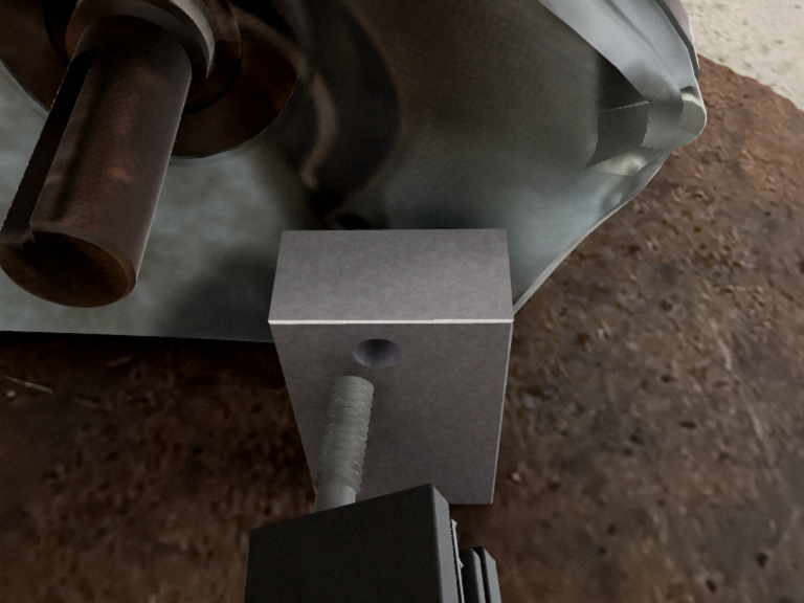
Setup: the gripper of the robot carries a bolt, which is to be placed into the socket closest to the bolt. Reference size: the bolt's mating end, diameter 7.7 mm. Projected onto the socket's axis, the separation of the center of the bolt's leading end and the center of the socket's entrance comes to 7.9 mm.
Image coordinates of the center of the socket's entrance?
(378, 353)

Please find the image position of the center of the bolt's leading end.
(352, 387)

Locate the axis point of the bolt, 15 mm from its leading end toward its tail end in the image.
(340, 463)

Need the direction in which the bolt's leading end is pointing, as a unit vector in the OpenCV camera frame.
[0.09, -0.79, 0.61]

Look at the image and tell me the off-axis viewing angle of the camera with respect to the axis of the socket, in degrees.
55

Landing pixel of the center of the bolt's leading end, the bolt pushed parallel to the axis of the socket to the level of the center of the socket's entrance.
(354, 351)

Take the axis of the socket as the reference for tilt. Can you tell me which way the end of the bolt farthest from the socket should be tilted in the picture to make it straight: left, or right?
Right

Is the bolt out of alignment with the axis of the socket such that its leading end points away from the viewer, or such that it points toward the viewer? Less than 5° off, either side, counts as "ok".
ok

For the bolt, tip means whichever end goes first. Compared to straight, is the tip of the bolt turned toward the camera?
Yes
